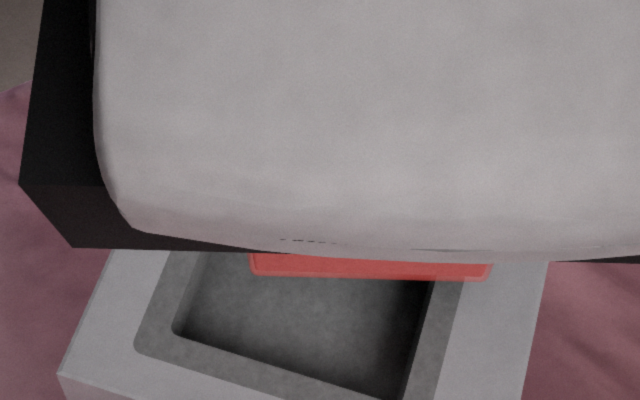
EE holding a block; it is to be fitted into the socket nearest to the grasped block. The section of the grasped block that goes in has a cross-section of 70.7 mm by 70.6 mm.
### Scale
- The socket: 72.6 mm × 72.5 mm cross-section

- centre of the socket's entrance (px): x=319, y=263
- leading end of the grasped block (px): x=371, y=174
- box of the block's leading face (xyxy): [249, 73, 489, 285]
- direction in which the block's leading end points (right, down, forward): [0.01, 0.44, 0.90]
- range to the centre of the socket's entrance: 31.4 cm
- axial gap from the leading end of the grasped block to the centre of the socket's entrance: 18.5 mm
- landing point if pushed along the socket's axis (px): x=363, y=202
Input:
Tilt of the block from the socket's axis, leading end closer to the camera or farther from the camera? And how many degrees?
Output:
4 degrees farther
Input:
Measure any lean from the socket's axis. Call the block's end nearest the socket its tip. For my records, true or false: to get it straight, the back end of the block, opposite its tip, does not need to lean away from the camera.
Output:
False
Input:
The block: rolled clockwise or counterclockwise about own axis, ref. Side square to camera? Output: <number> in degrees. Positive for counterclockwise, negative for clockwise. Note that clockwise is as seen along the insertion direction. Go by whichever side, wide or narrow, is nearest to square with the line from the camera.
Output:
3
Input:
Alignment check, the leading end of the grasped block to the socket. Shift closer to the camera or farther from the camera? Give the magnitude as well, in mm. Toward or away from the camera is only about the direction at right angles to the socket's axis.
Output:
25.0 mm closer
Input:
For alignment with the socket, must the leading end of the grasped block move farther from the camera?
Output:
no
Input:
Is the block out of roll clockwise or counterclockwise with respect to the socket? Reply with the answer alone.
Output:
counterclockwise
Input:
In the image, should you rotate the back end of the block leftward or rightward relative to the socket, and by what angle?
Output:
Rightward, 5°
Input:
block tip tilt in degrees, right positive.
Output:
5
